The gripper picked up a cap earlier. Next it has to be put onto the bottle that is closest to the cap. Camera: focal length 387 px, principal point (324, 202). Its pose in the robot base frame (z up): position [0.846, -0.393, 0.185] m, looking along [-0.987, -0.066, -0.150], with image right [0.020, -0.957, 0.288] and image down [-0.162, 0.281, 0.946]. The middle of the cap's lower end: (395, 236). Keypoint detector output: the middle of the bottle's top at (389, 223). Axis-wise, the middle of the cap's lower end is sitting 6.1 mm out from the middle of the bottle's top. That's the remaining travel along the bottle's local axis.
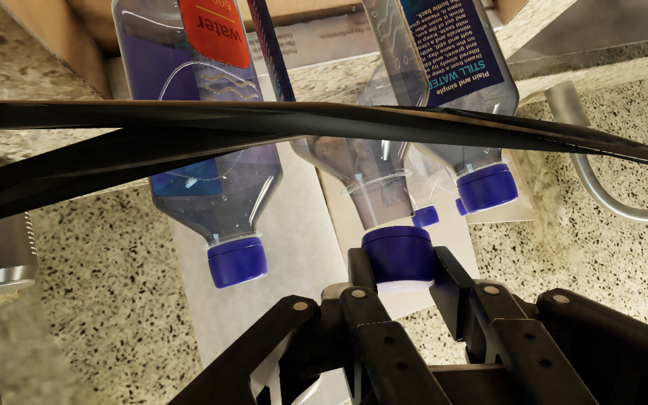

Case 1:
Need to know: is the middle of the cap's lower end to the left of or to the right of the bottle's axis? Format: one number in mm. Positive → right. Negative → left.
0.5
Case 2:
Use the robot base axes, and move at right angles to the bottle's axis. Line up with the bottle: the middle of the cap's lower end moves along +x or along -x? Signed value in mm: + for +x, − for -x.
-0.4
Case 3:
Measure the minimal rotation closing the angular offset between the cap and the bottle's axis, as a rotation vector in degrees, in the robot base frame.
[15, -14, 0]
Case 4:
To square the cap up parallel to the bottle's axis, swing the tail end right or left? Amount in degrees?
Right, 12°
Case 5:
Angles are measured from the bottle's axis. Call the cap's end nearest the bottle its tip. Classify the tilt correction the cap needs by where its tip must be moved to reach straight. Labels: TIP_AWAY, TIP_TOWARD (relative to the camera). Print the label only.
TIP_TOWARD
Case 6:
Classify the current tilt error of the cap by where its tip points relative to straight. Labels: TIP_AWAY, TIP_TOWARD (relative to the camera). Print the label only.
TIP_AWAY
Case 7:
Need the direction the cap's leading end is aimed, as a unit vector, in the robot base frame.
[-0.25, -0.26, -0.93]
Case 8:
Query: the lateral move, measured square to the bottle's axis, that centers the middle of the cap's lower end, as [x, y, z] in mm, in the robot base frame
[-0.4, 0.4, 0.0]
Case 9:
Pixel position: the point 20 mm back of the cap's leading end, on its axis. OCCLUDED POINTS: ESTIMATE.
(399, 282)
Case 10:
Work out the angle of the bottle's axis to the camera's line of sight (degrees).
87°
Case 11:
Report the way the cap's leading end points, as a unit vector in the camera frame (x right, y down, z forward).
[-0.02, -0.92, 0.40]
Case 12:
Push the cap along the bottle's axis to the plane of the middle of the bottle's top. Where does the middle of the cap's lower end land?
(390, 223)
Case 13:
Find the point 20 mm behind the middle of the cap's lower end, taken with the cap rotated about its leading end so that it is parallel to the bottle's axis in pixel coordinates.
(409, 281)
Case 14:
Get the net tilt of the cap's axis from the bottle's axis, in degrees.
21°
